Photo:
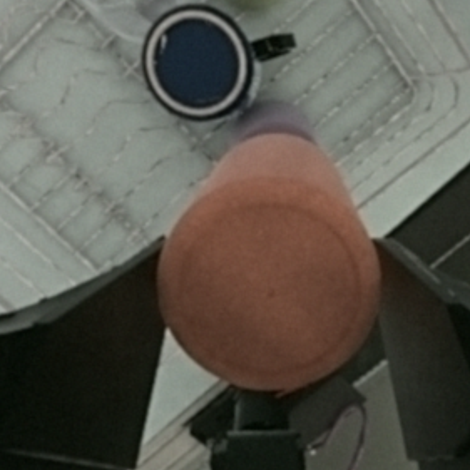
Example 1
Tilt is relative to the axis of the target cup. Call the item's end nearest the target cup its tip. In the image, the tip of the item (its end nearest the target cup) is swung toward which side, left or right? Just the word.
right
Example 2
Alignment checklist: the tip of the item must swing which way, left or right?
left
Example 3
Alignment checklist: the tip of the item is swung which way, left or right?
right
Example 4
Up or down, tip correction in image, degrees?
Up 5°
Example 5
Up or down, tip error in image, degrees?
Down 5°
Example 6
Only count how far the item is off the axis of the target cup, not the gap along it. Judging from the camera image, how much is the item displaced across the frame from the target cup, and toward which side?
2.1 mm toward the left
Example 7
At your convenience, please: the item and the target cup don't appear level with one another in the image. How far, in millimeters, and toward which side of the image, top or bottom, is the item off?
Toward the bottom, 17.6 mm
